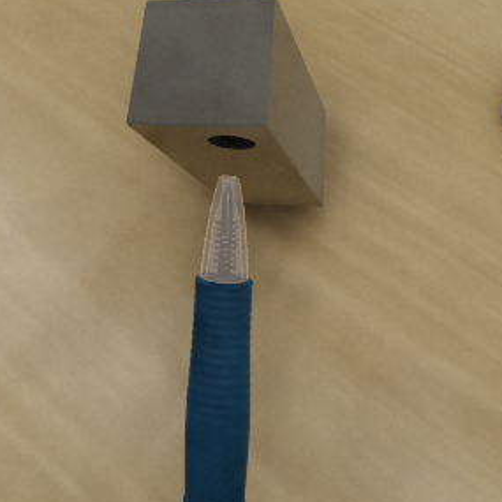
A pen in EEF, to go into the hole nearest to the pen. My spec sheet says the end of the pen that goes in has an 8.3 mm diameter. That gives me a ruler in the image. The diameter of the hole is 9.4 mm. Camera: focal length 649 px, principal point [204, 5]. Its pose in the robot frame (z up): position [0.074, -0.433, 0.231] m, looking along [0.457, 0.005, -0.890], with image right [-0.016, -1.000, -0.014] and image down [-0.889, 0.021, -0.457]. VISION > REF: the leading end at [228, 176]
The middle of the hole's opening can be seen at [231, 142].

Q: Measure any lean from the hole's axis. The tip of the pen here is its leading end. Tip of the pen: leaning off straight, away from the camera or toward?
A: Toward
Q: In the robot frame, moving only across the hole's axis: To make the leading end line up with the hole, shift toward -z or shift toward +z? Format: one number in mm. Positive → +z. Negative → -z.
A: +0.3
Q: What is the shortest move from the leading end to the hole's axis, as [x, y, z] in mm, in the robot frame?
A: [0.0, 0.0, 0.3]
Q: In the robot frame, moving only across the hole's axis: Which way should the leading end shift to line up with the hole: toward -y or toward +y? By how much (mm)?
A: 0.0 mm
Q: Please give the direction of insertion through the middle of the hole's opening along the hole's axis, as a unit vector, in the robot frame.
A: [0.99, -0.12, 0.00]
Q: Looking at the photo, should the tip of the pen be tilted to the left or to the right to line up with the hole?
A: To the right.
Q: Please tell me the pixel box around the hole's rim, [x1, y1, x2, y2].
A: [207, 135, 255, 149]
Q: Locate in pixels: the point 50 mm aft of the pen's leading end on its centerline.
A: [218, 463]
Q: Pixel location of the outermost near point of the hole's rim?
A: [232, 135]
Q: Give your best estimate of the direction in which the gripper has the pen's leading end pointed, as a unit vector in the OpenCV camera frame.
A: [0.04, -0.99, 0.15]
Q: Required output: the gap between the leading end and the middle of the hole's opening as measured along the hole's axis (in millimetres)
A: 6.5 mm
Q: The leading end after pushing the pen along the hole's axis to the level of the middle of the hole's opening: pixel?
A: [231, 143]
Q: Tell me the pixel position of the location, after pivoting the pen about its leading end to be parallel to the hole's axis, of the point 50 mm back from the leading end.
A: [200, 499]
